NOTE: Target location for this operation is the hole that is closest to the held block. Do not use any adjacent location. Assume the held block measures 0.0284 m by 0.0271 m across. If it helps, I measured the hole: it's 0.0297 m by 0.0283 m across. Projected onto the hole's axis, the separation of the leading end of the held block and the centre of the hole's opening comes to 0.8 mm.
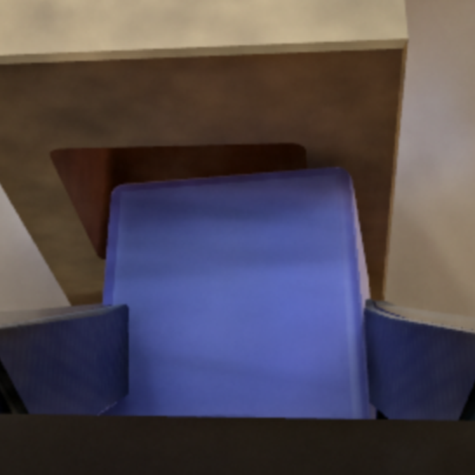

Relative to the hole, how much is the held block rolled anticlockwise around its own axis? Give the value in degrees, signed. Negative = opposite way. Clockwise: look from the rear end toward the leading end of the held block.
5
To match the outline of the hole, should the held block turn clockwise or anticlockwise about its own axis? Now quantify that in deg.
5 deg clockwise
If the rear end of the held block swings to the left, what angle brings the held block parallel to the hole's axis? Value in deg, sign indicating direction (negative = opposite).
1
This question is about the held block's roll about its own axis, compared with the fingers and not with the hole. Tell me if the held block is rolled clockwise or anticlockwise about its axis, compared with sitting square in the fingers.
anticlockwise
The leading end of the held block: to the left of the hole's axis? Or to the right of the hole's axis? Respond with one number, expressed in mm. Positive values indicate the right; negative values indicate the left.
6.9
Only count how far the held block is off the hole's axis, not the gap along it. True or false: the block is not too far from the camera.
False
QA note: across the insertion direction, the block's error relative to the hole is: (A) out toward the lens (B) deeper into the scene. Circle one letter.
B
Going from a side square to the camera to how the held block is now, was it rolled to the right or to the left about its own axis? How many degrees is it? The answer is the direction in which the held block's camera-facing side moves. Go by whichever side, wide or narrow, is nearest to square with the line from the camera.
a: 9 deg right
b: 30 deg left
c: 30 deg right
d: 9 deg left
d
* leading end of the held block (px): (247, 228)
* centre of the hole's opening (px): (190, 208)
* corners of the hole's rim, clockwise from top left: (46, 149), (305, 142), (312, 259), (99, 260)
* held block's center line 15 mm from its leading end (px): (248, 348)
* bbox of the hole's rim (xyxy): [46, 142, 312, 260]
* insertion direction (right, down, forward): [0.06, -0.83, 0.56]
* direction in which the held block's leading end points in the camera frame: [0.05, -0.81, 0.58]
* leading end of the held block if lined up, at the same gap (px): (189, 214)
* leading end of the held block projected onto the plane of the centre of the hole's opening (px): (247, 222)
